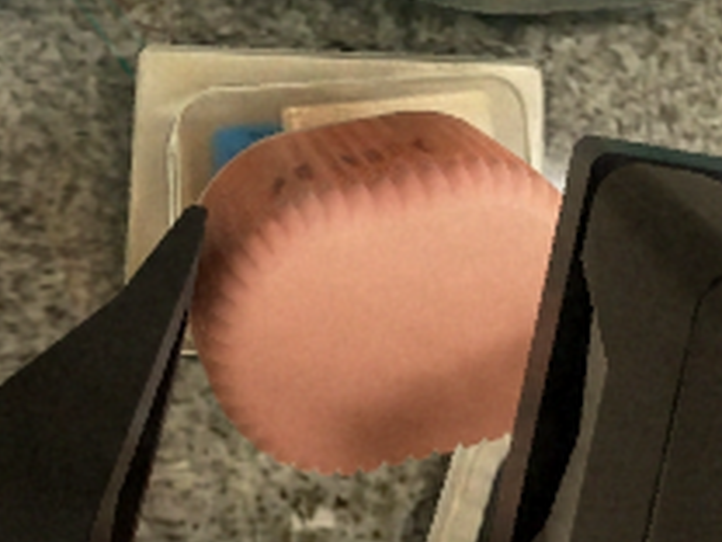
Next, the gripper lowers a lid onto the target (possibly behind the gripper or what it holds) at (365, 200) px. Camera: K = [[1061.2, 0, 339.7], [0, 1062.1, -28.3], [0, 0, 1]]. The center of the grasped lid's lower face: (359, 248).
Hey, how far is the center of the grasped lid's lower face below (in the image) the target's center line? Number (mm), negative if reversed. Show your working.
Leading end at (359, 248), target at (365, 200)
Gap along the axis ≈ 25.0 mm
Pushed straight on, it lands at (333, 237)
Its miss has a component of 36.5 px toward the bottom of the picture
Scale that way ≈ 4.86 px/mm
Offset = 36.5 / 4.86 = 7.5 mm
So: 7.5
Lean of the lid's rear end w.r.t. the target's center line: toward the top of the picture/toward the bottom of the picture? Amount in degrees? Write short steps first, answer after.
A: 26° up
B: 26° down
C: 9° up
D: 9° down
Leading end at (359, 248)
30 mm back along its center line: (404, 296)
If it were straight, that would be at (400, 265)
The difference has a component of 30.9 px toward the bottom of the picture
At about 6.48 px/mm, that's 30.9 / 6.48 = 4.8 mm
Its rear end leans asin(4.8 / 30) = 9° that way, so its leading end points toward the top of the picture
So: D
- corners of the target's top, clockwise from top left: (178, 86), (527, 73), (544, 310), (184, 341)
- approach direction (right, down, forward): [-0.20, 0.16, 0.97]
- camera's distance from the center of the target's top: 23.1 cm
